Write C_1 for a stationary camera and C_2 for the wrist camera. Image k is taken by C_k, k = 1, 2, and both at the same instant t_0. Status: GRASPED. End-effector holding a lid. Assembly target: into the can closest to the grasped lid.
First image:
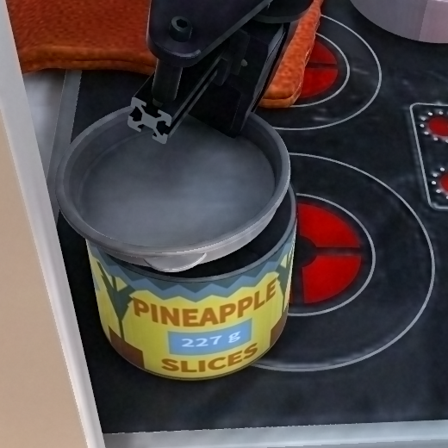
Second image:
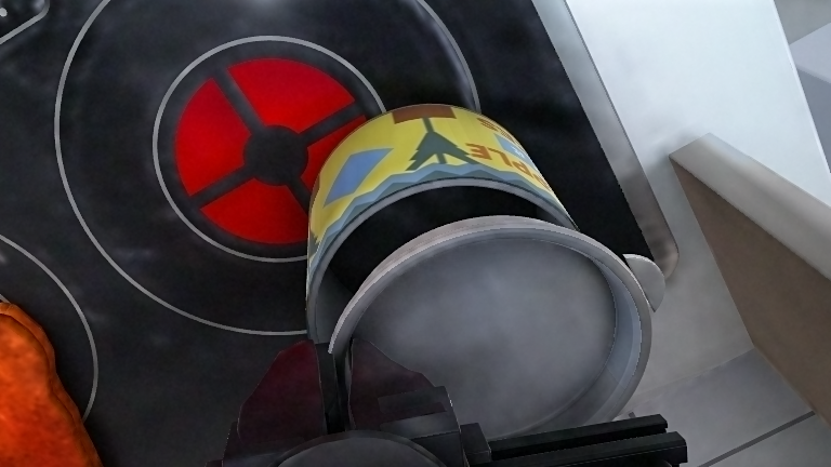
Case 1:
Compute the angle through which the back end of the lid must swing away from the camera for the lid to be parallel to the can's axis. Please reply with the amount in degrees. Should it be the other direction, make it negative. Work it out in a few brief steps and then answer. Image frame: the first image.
If it were straight, the lid would be seen about 44° from end-on
It's seen about 46° from end-on
Its back end leans 46 - 44 = 2° further from the camera, so its leading end points nearer to the camera
So: -2
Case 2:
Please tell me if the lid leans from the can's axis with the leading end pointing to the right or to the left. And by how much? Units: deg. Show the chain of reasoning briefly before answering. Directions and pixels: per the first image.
Leading end at (180, 192)
10 mm back along its center line: (174, 167)
If it were straight, that would be at (179, 168)
The difference has a component of 4.3 px to the left
At about 3.68 px/mm, that's 4.3 / 3.68 = 1.2 mm
Its back end leans asin(1.2 / 10) = 7° that way, so its leading end points to the right
So: right, 7 degrees
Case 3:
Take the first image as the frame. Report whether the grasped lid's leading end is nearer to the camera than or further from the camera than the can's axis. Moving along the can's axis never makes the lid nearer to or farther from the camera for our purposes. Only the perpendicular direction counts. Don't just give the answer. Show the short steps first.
The first image: leading end at (180, 192), can at (192, 201)
The second image: leading end at (482, 336), can at (455, 314)
Let g be the gap along the axis, d the offset away from the first image's camera, and s the offset to the right in the first image
s ≈ -3.5 mm
In the first image it looks 2.6 mm out along the axis: 0.69 g + 0.72 d + 0.01 s = 2.6
In the second image it looks 4.1 mm across the axis (right is positive): -0.95 d - 0.3 s = 4.1
Solving: g = 7.2 mm, d = -3.2 mm
So: nearer
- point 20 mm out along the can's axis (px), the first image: (191, 153)
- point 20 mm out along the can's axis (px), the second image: (471, 369)
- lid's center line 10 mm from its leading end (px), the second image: (493, 368)
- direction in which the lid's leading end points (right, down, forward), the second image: [-0.14, -0.52, 0.84]
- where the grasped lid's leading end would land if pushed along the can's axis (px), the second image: (476, 318)
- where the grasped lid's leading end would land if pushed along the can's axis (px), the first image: (181, 209)
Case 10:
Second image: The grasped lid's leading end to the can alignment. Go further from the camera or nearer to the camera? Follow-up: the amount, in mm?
nearer, 2.4 mm
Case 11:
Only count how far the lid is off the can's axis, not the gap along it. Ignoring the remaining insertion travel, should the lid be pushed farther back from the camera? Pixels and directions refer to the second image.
No.
